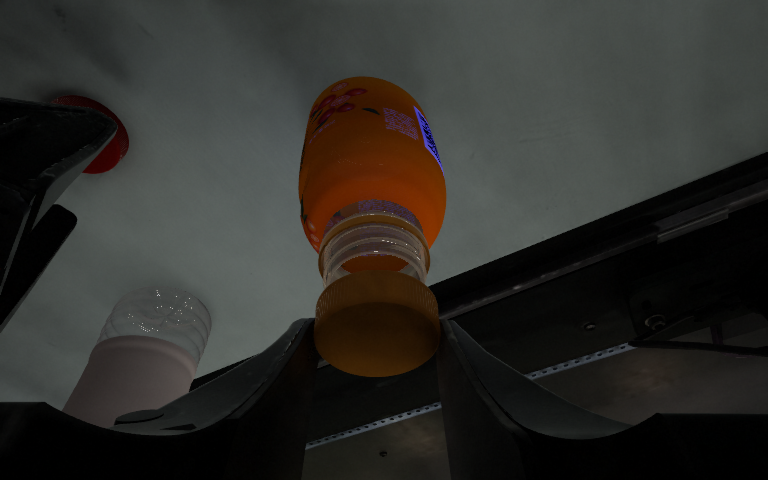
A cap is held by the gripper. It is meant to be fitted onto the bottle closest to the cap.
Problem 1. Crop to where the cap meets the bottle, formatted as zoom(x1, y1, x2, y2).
zoom(280, 170, 480, 370)
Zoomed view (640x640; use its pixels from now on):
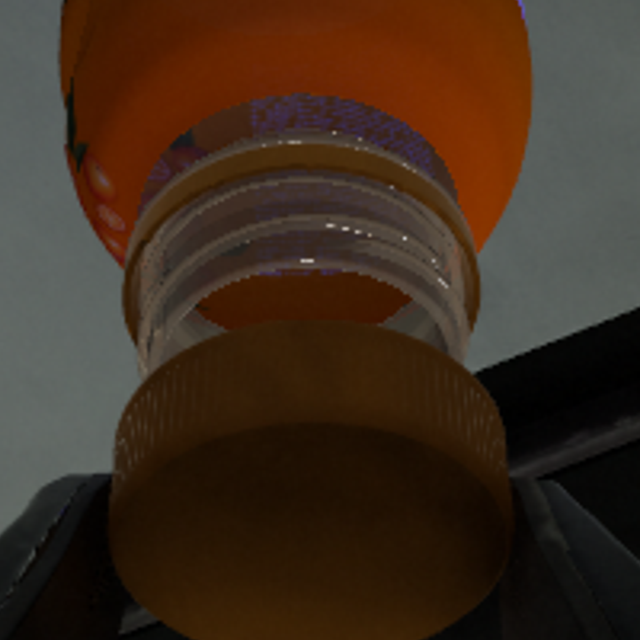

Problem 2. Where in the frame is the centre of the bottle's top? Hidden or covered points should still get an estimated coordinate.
(305, 377)

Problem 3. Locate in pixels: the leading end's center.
(310, 457)

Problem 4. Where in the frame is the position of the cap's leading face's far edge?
(314, 574)

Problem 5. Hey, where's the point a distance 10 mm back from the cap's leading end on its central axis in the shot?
(311, 537)

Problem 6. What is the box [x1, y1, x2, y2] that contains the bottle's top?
[146, 260, 463, 478]

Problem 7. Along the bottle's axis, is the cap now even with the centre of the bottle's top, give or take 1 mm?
No

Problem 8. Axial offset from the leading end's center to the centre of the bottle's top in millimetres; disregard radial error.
8.3 mm

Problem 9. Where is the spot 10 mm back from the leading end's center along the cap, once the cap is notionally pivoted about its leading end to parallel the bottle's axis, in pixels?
(313, 538)

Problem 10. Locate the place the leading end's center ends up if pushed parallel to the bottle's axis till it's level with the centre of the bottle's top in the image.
(308, 397)

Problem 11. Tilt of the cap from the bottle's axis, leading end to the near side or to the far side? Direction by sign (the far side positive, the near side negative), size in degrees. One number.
0

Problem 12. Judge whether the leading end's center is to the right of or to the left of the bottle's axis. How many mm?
Right, 0.2 mm

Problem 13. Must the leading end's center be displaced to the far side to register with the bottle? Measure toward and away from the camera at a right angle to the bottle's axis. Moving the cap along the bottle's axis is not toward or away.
No

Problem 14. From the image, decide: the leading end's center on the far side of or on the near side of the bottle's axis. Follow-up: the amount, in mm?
Far side, 3.1 mm
